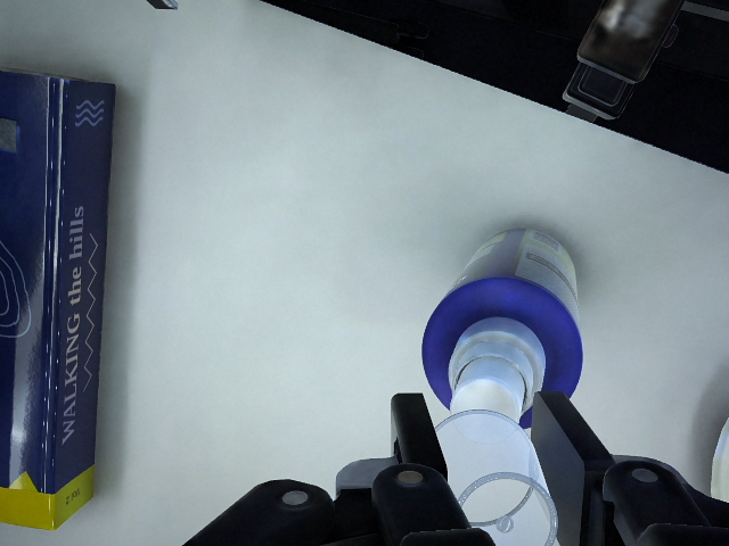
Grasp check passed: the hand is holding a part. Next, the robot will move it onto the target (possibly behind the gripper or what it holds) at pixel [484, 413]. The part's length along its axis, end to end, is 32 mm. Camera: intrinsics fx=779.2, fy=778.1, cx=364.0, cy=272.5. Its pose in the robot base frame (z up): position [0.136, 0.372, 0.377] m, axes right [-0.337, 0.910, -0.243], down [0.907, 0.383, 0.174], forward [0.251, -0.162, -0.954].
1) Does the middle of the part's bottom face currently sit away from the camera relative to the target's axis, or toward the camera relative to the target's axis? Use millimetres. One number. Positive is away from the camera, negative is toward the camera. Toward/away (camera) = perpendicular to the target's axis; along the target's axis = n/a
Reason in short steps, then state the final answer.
Leading end at (477, 467), target at (484, 413)
Gap along the axis ≈ 28.3 mm
Pushed straight on, it lands at (489, 421)
Its miss has a component of 6.3 px away from the camera
Scale that way ≈ 3.75 px/mm
Offset = 6.3 / 3.75 = 1.7 mm
Answer: +1.7

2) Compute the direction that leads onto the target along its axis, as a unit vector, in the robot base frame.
[0.00, 0.00, -1.00]

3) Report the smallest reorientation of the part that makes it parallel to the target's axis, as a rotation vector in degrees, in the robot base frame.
[11, 11, 0]

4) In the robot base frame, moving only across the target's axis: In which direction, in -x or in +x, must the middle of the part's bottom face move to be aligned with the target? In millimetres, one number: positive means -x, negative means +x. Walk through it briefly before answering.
Move right ≈ -1.7 mm, along [-0.14, 0.99, 0.00]
Move away from the camera ≈ -1.7 mm, along [0.99, 0.14, 0.00]
x: -1.7 × -0.14 + -1.7 × 0.99 = -1.4 mm
Answer: +1.4

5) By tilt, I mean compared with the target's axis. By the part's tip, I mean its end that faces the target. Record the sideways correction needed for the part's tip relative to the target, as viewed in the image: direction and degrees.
Right, 13°

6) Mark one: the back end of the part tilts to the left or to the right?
right

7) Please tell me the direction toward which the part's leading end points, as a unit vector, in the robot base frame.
[0.19, -0.20, -0.96]

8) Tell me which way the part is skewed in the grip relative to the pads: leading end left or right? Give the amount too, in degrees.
Right, 2°

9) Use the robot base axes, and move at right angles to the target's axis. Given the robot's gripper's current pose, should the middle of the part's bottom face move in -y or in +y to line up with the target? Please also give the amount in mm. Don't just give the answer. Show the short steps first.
Move right ≈ -1.7 mm, along [-0.14, 0.99, 0.00]
Move away from the camera ≈ -1.7 mm, along [0.99, 0.14, 0.00]
y: -1.7 × 0.99 + -1.7 × 0.14 = -1.9 mm
Answer: -y, 1.9 mm

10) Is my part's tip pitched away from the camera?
Yes.

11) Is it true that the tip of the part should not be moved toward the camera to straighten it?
No

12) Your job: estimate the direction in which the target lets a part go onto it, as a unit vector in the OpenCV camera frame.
[0.24, -0.17, 0.95]

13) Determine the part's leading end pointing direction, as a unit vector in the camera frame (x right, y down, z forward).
[-0.01, -0.07, 1.00]

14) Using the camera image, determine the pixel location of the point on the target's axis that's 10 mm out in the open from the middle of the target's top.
(480, 427)

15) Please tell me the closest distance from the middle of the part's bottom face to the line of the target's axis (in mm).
2.4 mm

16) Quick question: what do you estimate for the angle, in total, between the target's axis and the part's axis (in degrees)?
16°
